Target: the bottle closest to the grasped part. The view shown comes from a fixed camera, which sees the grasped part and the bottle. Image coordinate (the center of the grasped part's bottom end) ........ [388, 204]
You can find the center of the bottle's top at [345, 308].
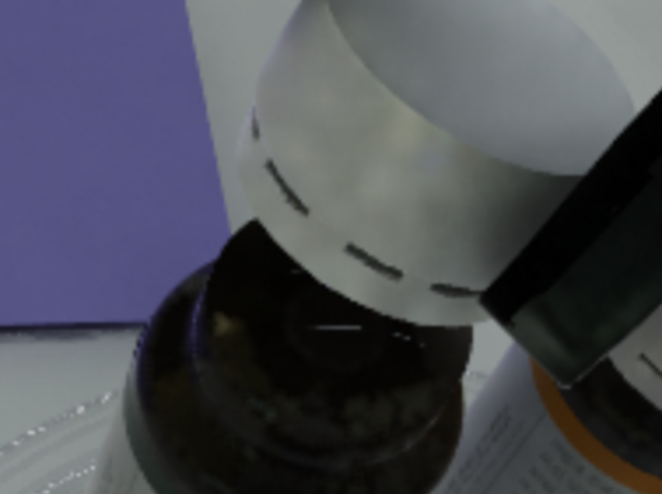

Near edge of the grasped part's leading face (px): [343, 298]
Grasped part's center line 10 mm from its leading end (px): [462, 90]
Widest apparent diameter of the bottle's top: 272 px
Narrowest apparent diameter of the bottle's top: 214 px
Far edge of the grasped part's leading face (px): [426, 126]
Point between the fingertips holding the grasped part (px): [437, 113]
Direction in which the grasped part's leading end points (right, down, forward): [-0.51, 0.69, 0.51]
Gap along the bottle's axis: 0.92 cm
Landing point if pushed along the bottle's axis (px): [347, 286]
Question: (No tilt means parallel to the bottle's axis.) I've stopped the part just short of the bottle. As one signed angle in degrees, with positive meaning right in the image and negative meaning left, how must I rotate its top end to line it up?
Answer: -5°
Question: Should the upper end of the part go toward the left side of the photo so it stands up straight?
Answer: Yes
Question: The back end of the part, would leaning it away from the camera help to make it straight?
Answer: No
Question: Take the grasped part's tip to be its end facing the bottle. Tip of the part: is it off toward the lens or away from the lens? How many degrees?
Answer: Toward the lens, 12°
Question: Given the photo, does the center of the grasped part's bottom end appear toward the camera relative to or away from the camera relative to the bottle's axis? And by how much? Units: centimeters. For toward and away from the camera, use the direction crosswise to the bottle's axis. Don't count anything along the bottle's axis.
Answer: 0.18 cm away
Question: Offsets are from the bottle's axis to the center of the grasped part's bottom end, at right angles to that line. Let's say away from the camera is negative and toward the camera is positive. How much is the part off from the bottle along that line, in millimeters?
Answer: -1.8 mm
